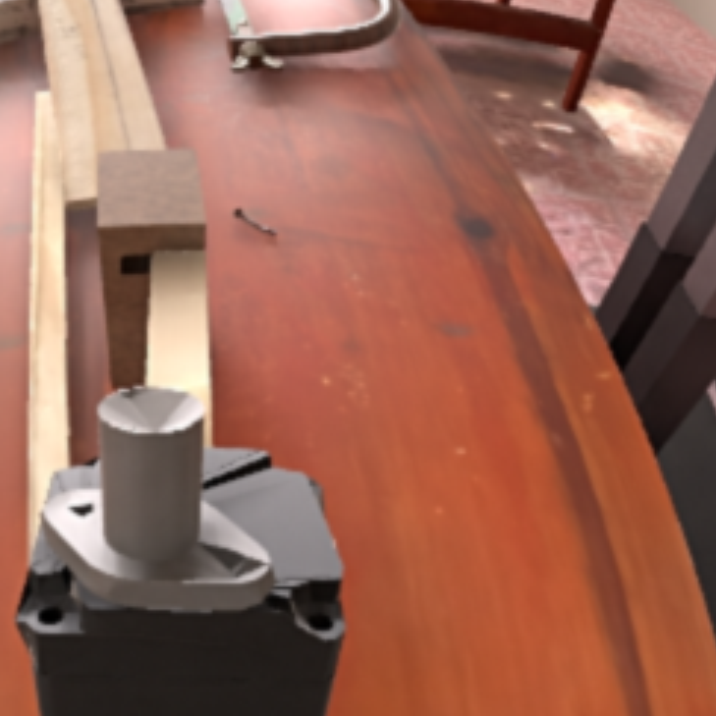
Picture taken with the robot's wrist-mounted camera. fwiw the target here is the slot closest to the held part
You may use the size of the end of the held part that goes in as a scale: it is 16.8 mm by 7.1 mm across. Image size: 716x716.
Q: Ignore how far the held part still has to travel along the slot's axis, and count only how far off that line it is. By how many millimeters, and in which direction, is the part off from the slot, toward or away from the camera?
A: 2.5 mm toward the camera
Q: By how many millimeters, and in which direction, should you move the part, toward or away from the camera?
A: 2.5 mm away from the camera
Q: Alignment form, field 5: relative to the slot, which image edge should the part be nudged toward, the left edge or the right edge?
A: Left edge
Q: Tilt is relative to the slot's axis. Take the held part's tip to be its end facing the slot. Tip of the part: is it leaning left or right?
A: Right.
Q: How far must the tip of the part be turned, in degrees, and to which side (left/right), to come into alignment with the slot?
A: 3.5 degrees, left
